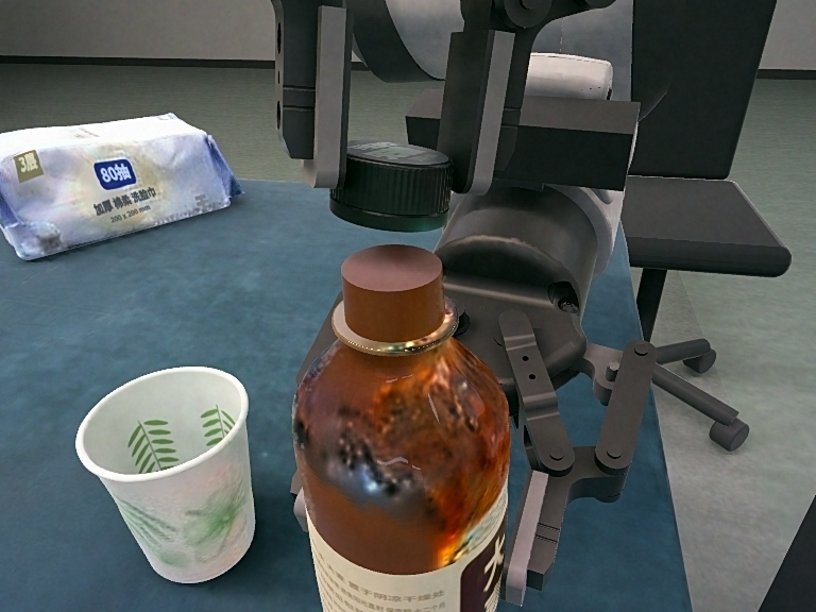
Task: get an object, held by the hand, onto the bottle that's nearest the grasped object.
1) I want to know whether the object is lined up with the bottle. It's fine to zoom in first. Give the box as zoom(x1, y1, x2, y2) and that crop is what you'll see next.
zoom(290, 100, 500, 310)
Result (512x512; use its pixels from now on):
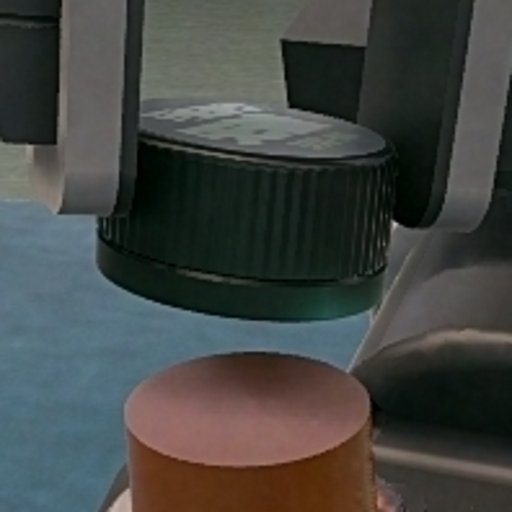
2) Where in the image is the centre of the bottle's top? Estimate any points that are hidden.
(247, 404)
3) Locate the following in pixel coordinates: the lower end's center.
(240, 276)
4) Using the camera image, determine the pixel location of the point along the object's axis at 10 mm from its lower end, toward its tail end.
(250, 183)
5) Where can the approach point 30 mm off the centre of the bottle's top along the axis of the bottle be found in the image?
(237, 109)
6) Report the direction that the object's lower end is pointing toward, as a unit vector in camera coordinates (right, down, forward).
[-0.12, 0.90, 0.41]
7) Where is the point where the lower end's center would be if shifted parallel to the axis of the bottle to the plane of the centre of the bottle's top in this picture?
(242, 347)
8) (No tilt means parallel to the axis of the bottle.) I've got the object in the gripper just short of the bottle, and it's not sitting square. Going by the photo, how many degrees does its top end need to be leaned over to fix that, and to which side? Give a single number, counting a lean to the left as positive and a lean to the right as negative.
8.1°
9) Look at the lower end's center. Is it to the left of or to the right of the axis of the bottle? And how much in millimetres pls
0 mm
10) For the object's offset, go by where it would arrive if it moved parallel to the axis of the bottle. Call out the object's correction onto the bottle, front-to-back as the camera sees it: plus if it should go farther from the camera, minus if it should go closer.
-14 mm
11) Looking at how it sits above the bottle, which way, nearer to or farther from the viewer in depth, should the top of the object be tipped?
Toward the viewer
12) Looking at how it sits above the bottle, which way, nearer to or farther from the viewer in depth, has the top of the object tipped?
Away from the viewer
